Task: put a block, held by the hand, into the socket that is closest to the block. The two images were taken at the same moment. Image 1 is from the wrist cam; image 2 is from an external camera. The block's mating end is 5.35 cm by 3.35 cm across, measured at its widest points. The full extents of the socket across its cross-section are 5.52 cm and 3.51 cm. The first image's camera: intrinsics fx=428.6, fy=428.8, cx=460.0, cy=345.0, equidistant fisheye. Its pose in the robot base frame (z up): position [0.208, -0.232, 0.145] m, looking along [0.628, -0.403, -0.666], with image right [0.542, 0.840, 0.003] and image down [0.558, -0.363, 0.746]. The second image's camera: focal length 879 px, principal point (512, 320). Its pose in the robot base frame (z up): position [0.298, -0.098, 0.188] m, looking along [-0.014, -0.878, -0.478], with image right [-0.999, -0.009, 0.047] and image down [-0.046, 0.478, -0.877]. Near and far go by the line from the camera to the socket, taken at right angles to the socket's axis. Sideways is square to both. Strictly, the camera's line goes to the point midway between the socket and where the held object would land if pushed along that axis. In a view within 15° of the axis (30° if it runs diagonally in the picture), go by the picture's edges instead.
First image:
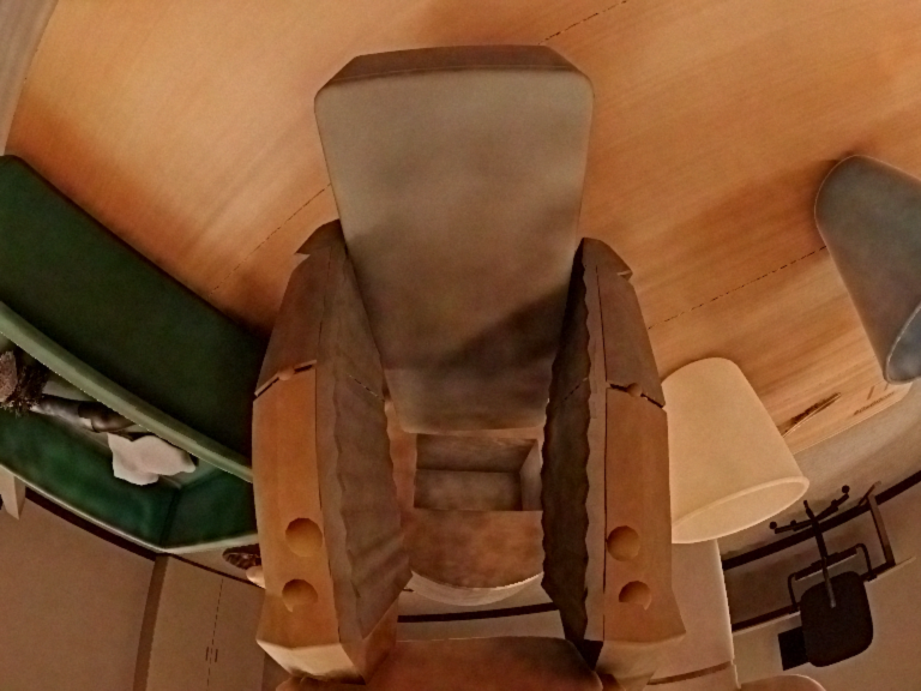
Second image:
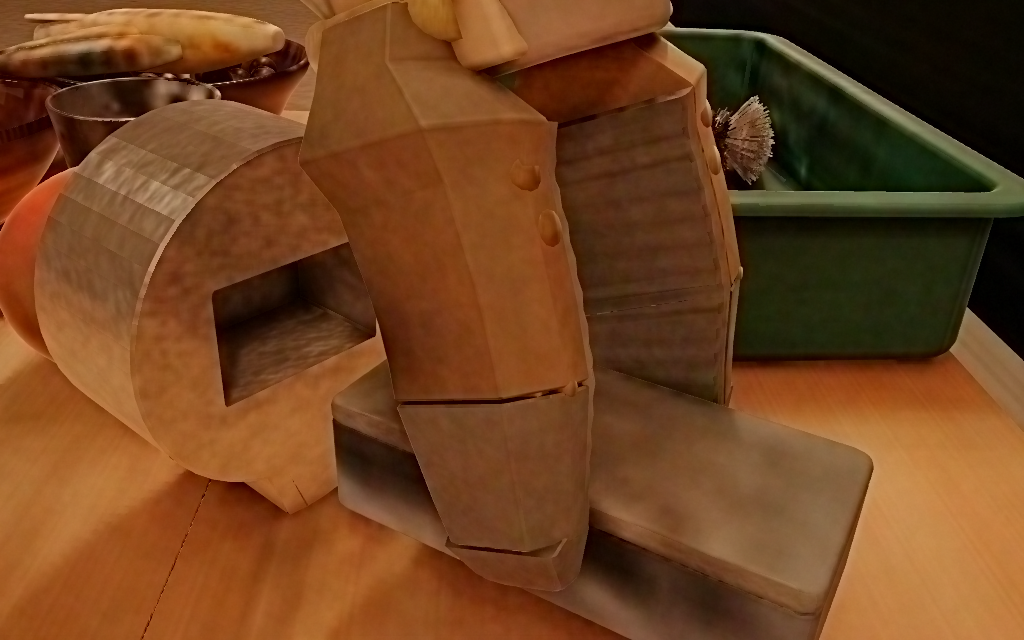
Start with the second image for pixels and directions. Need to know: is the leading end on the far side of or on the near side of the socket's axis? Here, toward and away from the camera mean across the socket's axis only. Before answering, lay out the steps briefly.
The second image: leading end at (391, 403), socket at (302, 316)
The first image: leading end at (471, 395), socket at (479, 472)
Let g be the gap along the axis, d the offset away from the second image's camera, and s the offset downward in the second image
s ≈ 9.8 mm
In the second image it looks 33.0 mm out along the axis: 0.71 g + 0.7 d - 0.02 s = 33.0
In the first image it looks -12.5 mm across the axis (right is positive): -0.91 d + 0.42 s = -12.5
Solving: g = 28.8 mm, d = 18.3 mm
Answer: Far side
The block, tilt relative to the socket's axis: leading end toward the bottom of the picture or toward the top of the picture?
Down
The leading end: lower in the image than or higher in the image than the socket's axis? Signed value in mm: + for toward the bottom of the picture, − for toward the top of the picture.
+9.8
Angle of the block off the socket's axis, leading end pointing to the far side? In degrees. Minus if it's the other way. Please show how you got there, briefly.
If it were straight, the block would be seen about 53° from end-on
It's seen about 59° from end-on
Its rear end leans 59 - 53 = 6° to the far side, so its leading end points to the near side
Answer: -6
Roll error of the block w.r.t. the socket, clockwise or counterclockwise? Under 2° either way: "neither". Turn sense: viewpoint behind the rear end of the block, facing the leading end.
neither
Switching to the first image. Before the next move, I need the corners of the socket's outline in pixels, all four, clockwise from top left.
(416, 433), (537, 438), (545, 510), (412, 507)
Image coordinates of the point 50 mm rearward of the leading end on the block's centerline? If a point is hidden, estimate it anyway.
(466, 303)
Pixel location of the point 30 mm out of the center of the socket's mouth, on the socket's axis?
(490, 438)
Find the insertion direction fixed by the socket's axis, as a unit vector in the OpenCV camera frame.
[-0.10, 0.66, 0.74]
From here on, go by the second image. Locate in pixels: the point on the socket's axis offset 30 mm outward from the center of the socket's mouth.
(375, 354)
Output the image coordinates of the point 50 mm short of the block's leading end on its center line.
(547, 464)
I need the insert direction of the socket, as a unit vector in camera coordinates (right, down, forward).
[-0.77, -0.34, 0.54]
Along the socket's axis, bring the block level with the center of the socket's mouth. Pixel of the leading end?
(324, 367)
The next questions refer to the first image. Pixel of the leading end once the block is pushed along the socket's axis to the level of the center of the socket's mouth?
(463, 432)
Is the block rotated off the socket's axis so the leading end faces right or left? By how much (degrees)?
Right, 8°
